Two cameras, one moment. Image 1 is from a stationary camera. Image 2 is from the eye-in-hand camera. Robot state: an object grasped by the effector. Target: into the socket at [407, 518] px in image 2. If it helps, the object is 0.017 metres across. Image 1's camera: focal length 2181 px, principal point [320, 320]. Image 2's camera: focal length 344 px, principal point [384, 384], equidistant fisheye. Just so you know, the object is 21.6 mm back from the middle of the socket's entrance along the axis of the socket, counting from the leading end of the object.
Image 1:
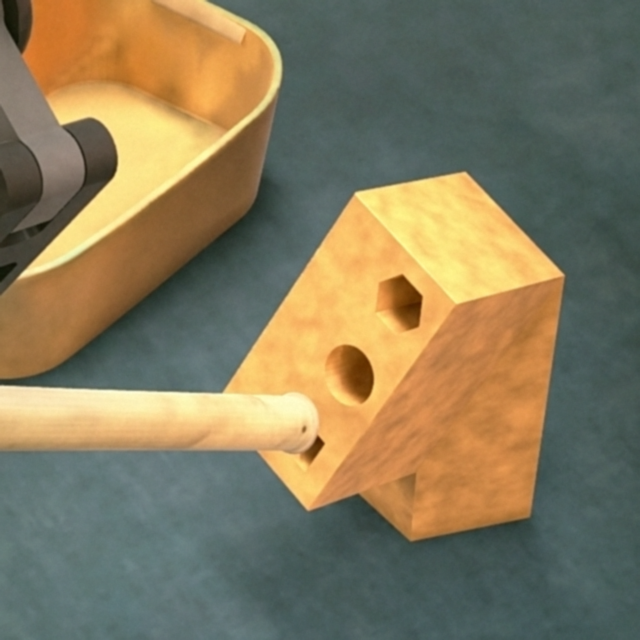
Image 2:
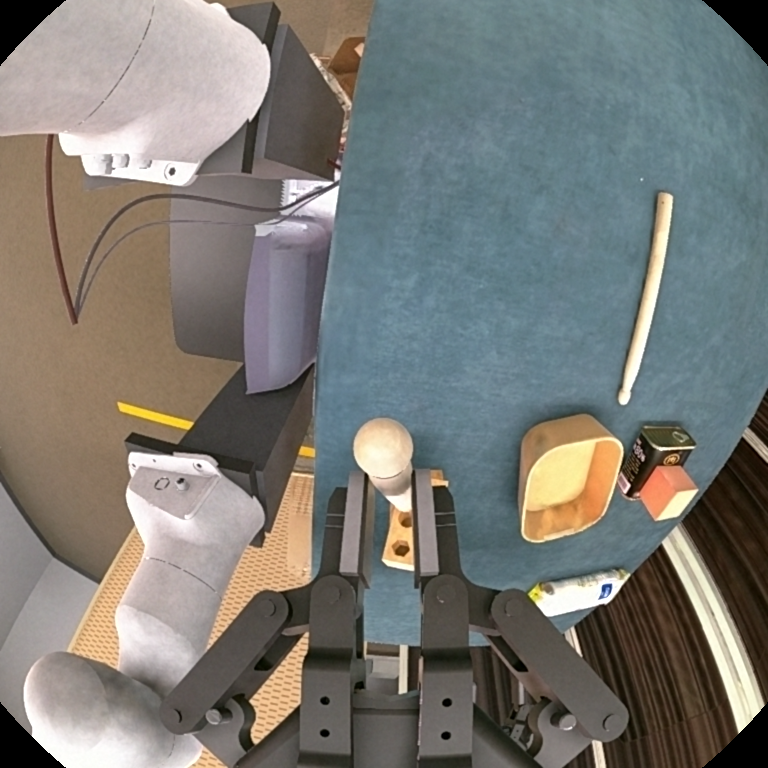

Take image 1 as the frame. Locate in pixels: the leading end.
[293, 423]

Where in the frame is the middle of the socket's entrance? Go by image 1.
[349, 375]

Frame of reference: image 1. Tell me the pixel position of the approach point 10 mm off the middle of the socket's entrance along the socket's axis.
[327, 381]

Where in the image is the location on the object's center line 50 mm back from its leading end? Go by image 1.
[184, 421]

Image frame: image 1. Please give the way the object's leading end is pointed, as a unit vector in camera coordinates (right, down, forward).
[0.55, 0.05, 0.83]

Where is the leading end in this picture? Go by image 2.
[404, 501]

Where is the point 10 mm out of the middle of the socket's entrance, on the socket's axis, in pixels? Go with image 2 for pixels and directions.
[407, 516]

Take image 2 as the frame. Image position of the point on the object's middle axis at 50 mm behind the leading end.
[402, 497]

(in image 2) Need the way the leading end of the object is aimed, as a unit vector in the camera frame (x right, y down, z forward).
[0.08, 0.39, 0.92]

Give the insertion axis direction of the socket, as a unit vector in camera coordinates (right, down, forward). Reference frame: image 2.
[0.11, 0.59, 0.80]

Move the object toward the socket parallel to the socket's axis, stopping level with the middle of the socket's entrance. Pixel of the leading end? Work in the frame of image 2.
[405, 508]

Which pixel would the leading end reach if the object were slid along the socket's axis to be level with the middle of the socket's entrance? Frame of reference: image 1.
[341, 408]

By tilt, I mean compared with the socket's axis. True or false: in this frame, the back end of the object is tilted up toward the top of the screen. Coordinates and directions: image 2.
False

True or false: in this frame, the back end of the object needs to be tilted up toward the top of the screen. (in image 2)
True

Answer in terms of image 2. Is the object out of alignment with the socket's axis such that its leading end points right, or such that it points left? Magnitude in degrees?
left, 1°

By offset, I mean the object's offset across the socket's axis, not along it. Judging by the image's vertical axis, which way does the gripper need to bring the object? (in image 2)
Down

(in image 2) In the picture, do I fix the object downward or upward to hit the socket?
Fix it downward in the picture.
